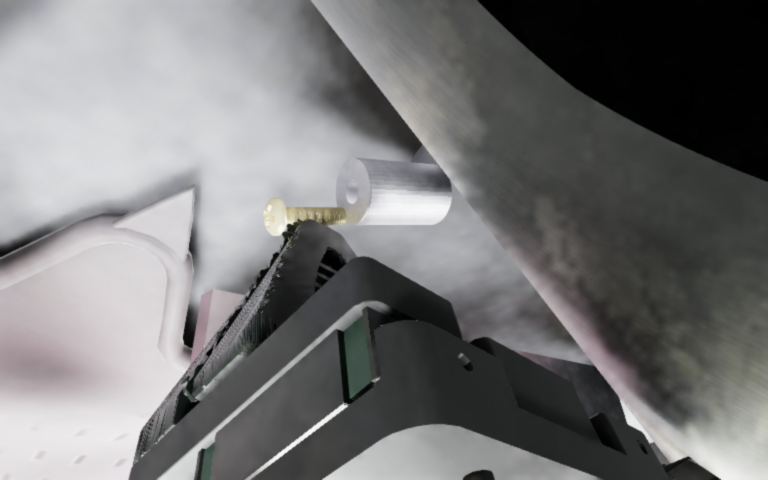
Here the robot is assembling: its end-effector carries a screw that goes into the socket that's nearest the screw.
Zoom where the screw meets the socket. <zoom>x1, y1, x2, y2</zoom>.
<zoom>260, 140, 410, 290</zoom>
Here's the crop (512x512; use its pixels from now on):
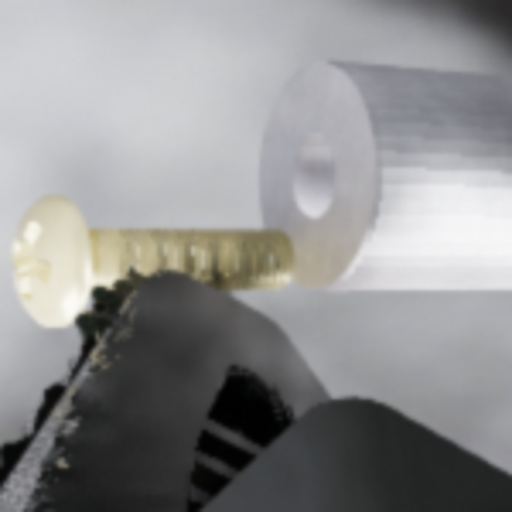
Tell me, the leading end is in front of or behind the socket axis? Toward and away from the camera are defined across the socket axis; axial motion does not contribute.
Behind
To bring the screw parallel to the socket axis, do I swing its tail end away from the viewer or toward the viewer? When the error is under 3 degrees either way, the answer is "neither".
Away
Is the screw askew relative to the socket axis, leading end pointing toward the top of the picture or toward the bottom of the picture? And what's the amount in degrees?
0.6 degrees up
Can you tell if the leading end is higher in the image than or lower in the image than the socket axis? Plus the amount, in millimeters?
8.3 mm lower
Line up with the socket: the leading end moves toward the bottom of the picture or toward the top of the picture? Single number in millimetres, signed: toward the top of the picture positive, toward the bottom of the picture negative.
8.3
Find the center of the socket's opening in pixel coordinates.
(313, 175)
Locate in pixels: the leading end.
(277, 259)
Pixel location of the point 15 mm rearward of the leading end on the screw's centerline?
(149, 260)
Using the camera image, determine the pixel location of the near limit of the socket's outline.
(336, 175)
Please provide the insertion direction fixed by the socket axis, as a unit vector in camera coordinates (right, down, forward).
[0.82, -0.02, 0.57]
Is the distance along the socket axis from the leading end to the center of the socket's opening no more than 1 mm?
Yes
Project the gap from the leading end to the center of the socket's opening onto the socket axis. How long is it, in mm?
0.4 mm
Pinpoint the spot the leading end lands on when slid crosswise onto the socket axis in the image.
(310, 175)
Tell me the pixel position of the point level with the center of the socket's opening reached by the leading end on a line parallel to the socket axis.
(280, 259)
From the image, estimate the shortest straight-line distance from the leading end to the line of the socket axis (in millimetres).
10.3
